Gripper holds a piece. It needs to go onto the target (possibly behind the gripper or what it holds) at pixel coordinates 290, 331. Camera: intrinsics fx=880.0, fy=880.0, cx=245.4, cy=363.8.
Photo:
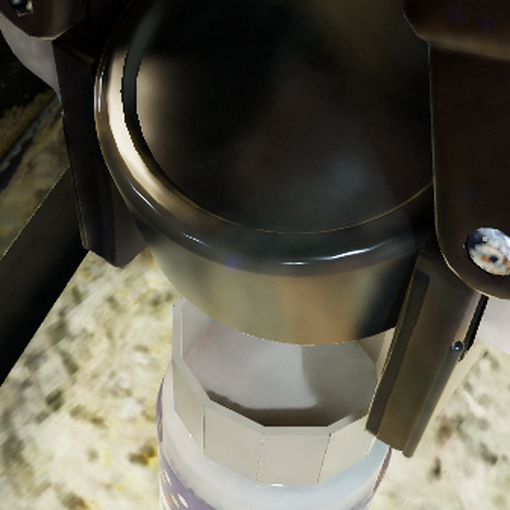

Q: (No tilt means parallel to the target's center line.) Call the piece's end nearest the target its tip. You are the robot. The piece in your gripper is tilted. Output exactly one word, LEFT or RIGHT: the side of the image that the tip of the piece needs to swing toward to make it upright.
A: LEFT
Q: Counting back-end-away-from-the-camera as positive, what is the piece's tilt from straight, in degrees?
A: -13 degrees
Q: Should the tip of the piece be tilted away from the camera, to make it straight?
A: No
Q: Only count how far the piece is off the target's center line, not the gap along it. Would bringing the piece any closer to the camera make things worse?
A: Yes
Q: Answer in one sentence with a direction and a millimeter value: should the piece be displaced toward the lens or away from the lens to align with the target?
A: It should be displaced 2.8 mm away from the lens.
